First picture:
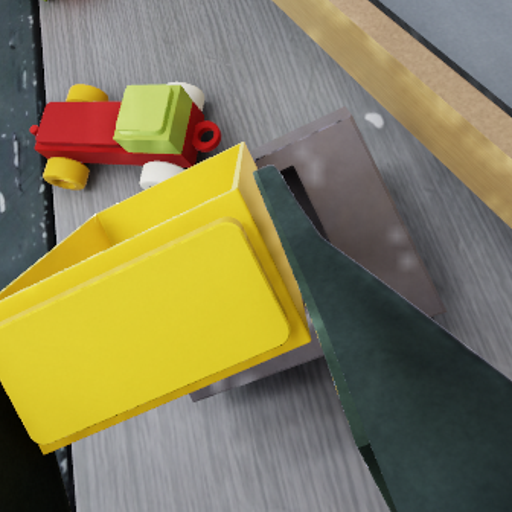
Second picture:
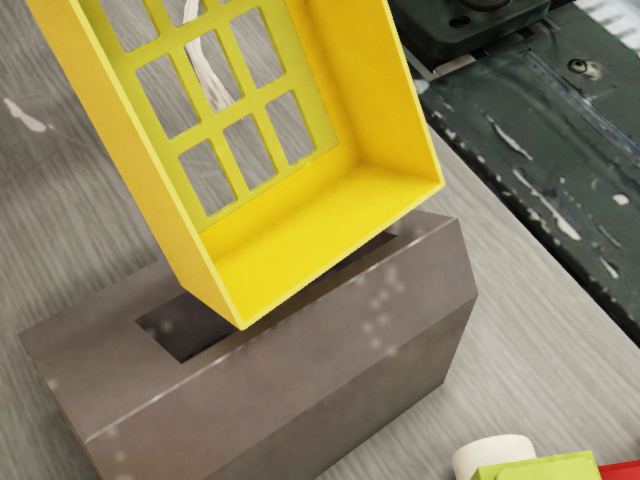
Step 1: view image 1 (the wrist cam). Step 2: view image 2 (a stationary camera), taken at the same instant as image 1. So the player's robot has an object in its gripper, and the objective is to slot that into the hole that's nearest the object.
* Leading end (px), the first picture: (187, 220)
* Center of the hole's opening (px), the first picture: (235, 244)
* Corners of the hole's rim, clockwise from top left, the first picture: (138, 235), (293, 165), (337, 253), (182, 316)
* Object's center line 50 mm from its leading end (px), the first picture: (167, 259)
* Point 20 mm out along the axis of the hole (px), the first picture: (230, 264)
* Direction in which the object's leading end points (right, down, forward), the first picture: [0.12, -0.10, 0.99]
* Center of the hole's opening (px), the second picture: (264, 278)
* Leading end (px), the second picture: (312, 237)
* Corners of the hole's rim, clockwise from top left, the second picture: (132, 321), (325, 215), (399, 235), (181, 364)
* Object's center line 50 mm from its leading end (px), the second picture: (232, 50)
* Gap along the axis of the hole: 12 mm
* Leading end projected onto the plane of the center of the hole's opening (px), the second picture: (327, 278)
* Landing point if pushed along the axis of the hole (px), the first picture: (192, 210)

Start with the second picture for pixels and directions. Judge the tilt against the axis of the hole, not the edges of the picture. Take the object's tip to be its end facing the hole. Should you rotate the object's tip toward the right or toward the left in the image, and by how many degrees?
Toward the left, 4°

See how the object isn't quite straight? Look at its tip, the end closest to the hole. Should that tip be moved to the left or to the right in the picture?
Left

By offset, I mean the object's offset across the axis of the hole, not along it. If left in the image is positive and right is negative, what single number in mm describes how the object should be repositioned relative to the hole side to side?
+16 mm

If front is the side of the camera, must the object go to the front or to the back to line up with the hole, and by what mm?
To the back, 14 mm.

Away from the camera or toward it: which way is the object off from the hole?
toward

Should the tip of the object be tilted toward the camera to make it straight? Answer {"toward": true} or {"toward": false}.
{"toward": true}

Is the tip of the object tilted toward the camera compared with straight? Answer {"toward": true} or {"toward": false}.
{"toward": false}

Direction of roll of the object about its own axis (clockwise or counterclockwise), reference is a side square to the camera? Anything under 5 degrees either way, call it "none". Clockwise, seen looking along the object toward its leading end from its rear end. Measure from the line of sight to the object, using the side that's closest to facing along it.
Counterclockwise
